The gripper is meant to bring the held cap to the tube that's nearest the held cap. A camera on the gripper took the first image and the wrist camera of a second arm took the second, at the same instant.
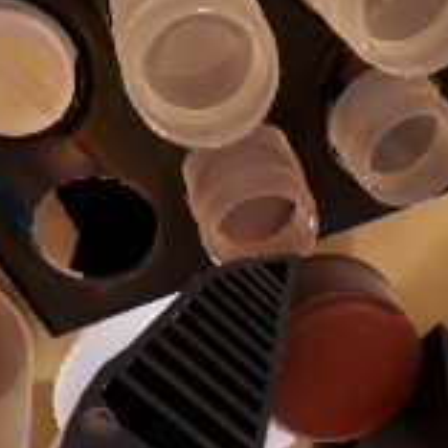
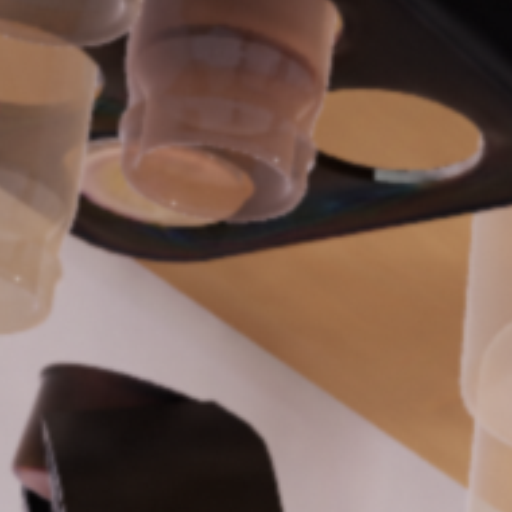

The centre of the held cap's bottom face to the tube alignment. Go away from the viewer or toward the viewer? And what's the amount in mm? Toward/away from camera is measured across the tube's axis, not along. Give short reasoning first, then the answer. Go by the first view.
The first view: leading end at x=320, y=330, tube at x=263, y=237
The second view: leading end at x=151, y=406, tube at x=212, y=183
Let g be the gap along the axis, d the offset away from the first view's camera, and s the offset to the right in the first view
s ≈ 4.1 mm
In the first view it looks 19.5 mm out along the axis: 0.59 g + 0.81 d - 0.02 s = 19.5
In the second view it looks 31.3 mm out along the axis: 0.9 g - 0.28 d - 0.33 s = 31.3
Solving: g = 35.7 mm, d = -1.8 mm
So: 1.8 mm away
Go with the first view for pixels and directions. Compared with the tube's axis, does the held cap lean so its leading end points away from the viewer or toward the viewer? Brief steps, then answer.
Leading end at x=320, y=330
10 mm back along its center line: x=331, y=357
If it were straight, that would be at x=335, y=368
The difference has a component of 9.9 px toward the viewer
At about 3.88 px/mm, that's 9.9 / 3.88 = 2.6 mm
Its tail end leans asin(2.6 / 10) = 15° that way, so its leading end points away from the viewer
So: away
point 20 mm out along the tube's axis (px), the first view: x=283, y=293
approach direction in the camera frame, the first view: [-0.23, -0.64, 0.73]
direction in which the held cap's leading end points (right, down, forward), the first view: [-0.16, -0.45, 0.88]
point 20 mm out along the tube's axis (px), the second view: x=195, y=312
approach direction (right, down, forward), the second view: [0.06, -0.94, 0.34]
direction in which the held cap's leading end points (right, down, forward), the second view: [0.28, -0.94, 0.21]
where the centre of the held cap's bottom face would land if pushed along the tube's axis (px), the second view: x=183, y=173
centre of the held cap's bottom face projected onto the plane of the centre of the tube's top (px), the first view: x=278, y=224
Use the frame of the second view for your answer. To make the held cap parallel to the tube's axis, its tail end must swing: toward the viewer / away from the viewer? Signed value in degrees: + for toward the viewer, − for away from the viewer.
10
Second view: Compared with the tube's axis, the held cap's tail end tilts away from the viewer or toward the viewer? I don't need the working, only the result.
away
